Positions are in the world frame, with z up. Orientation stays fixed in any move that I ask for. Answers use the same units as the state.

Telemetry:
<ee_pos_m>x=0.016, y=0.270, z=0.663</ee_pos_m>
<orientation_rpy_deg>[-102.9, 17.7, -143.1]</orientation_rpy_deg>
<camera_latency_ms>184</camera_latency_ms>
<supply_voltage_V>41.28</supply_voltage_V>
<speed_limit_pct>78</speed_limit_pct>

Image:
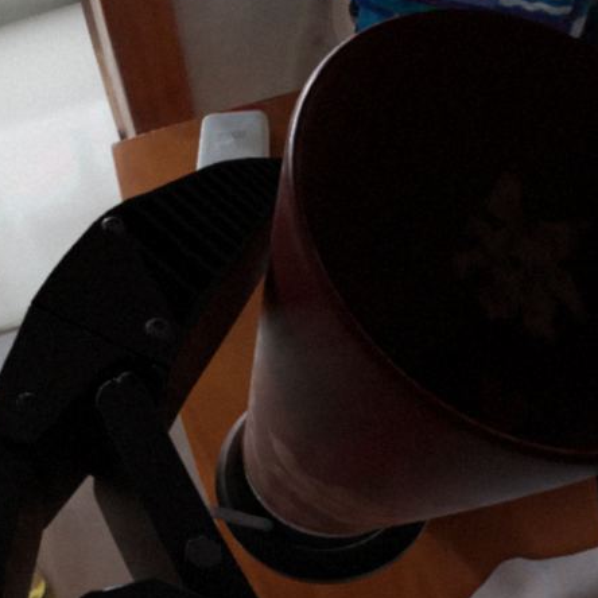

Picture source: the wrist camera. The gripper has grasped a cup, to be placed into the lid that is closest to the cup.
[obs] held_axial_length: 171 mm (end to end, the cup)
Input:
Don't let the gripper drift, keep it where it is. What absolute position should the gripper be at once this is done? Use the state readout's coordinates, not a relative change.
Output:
x=0.016, y=0.270, z=0.663
